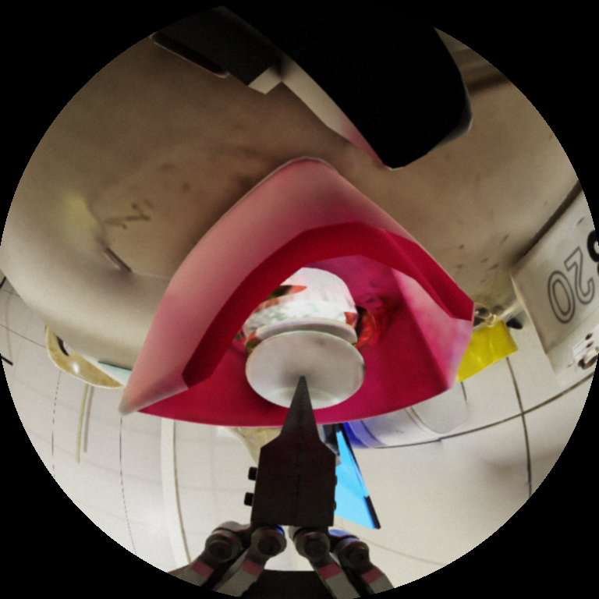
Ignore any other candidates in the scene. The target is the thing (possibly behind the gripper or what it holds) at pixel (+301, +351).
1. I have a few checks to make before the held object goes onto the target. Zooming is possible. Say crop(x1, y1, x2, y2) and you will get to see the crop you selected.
crop(230, 270, 430, 470)
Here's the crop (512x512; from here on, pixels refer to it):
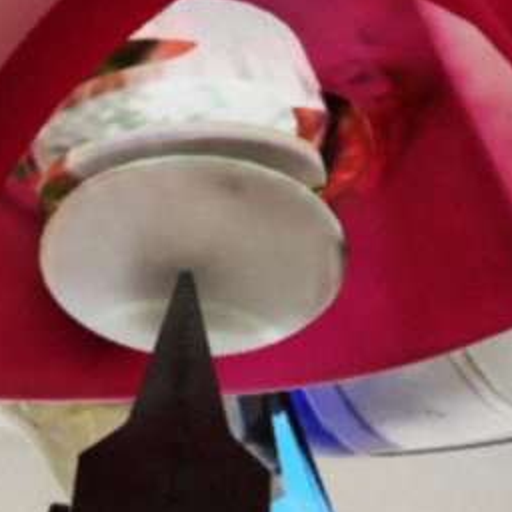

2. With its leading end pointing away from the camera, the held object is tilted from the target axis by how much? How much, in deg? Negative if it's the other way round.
25

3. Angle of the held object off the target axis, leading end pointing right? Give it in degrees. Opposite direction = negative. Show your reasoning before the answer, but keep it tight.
Leading end at [192, 271]
10 mm back along its center line: [191, 318]
If it were straight, that would be at [198, 326]
The difference has a component of 6.1 px left
At about 6.12 px/mm, that's 6.1 / 6.12 = 1.0 mm
Its back end leans asin(1.0 / 10) = 6° that way, so its leading end points right
So: 6
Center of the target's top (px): [183, 209]
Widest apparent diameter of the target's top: 290 px
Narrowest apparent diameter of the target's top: 108 px
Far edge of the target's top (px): [187, 250]
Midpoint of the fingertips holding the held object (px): [185, 255]
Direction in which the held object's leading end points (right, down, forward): [0.04, -0.50, 0.87]
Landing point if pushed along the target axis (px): [186, 207]
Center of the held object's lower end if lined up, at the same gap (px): [189, 272]
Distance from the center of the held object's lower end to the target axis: 0.9 mm
